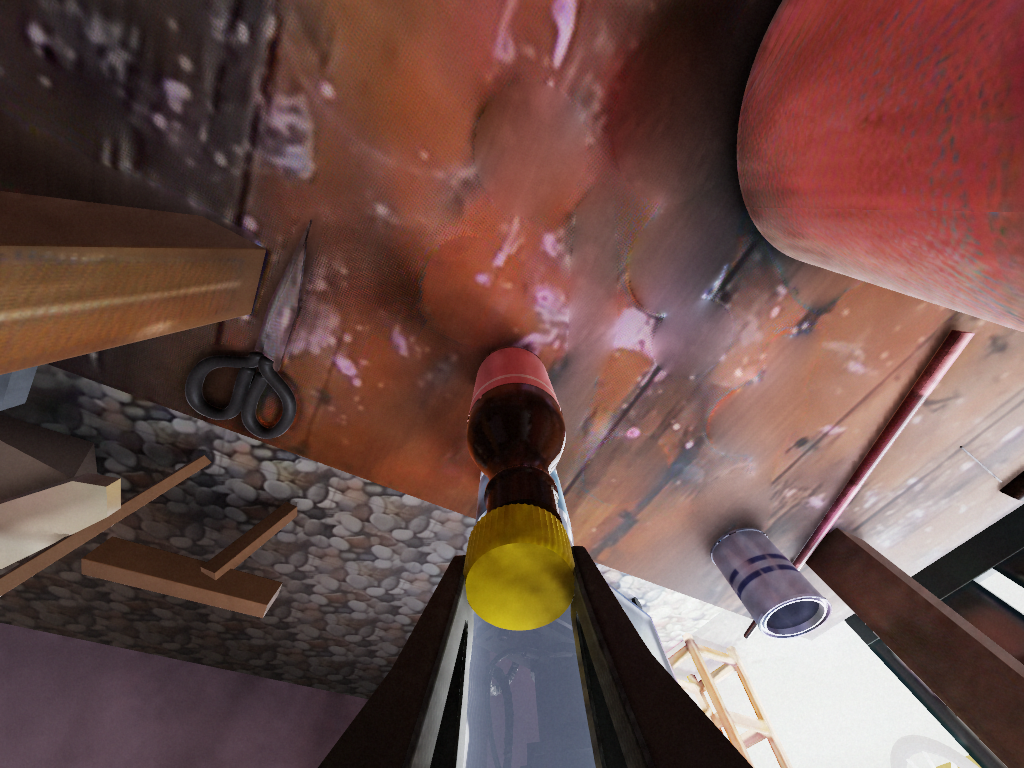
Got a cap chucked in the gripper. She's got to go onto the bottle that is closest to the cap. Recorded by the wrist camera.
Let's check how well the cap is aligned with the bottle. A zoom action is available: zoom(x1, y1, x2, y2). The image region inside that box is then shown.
zoom(450, 460, 620, 630)
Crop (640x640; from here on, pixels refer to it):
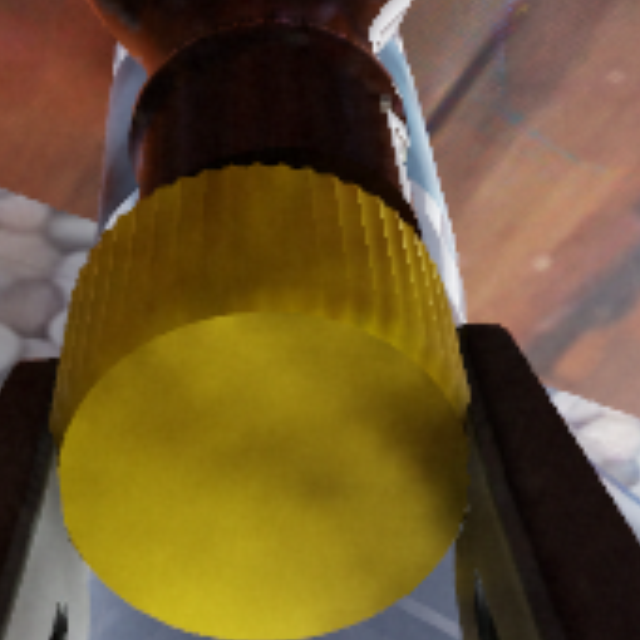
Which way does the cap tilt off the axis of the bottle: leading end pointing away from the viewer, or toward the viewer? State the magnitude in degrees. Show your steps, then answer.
Leading end at (258, 328)
10 mm back along its center line: (262, 434)
If it were straight, that would be at (265, 449)
The difference has a component of 13.8 px toward the viewer
At about 9.03 px/mm, that's 13.8 / 9.03 = 1.5 mm
Its tail end leans asin(1.5 / 10) = 9° that way, so its leading end points away from the viewer
Final answer: 9 degrees away
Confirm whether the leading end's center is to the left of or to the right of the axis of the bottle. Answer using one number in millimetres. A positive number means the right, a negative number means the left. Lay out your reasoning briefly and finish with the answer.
Leading end at (258, 328), bottle at (278, 258)
Gap along the axis ≈ 6.2 mm
Pushed straight on, it lands at (254, 264)
Its miss has a component of 23.8 px to the left
Scale that way ≈ 11.55 px/mm
Offset = 23.8 / 11.55 = 2.1 mm
Final answer: -2.1
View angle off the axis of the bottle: 49 degrees
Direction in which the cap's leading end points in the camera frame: [-0.01, -0.25, 0.97]
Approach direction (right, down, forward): [-0.03, -0.40, 0.92]
